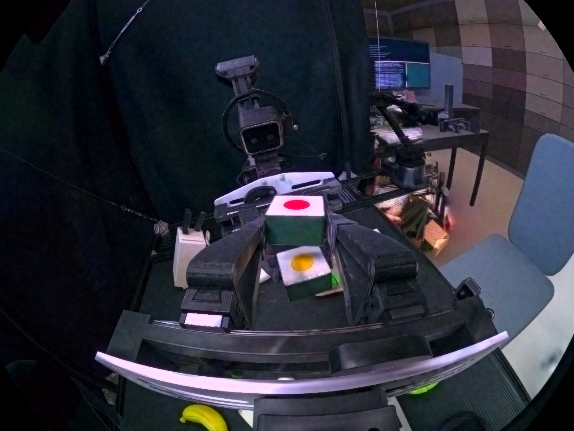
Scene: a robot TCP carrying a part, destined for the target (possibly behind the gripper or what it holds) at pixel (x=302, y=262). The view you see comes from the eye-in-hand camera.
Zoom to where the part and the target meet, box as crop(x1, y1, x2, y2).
crop(230, 150, 380, 300)
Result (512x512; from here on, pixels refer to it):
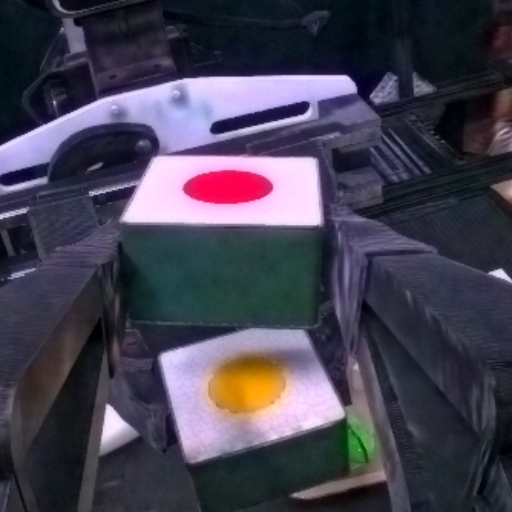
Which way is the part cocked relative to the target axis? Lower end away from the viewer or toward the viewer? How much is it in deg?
10 degrees toward
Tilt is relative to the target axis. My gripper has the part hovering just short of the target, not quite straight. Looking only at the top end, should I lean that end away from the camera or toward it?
Toward the camera.
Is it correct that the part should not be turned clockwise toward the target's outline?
Yes
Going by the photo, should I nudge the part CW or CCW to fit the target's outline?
Nudge it 18° CCW.
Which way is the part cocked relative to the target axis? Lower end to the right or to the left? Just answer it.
left
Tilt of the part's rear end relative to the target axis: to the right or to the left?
right
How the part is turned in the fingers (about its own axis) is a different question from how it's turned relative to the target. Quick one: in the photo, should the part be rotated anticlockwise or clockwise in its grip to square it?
It should be rotated anticlockwise in its grip.
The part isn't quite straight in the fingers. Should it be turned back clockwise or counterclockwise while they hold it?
It should be turned back counterclockwise, 6 degrees.
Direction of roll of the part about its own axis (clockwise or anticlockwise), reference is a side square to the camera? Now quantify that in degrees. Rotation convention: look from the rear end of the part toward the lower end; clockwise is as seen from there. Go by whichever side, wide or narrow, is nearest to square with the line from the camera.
5 degrees clockwise
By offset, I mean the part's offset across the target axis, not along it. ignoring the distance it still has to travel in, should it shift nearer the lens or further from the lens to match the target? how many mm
nearer the lens, 3.7 mm
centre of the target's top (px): (246,383)
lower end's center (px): (229,281)
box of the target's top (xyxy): [154, 311, 352, 467]
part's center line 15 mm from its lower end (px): (228,217)
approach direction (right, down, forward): [0.17, 0.82, 0.55]
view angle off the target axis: 44 degrees
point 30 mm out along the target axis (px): (228,284)
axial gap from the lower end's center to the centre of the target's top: 27.7 mm
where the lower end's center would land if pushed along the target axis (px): (246,371)
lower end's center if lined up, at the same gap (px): (229,292)
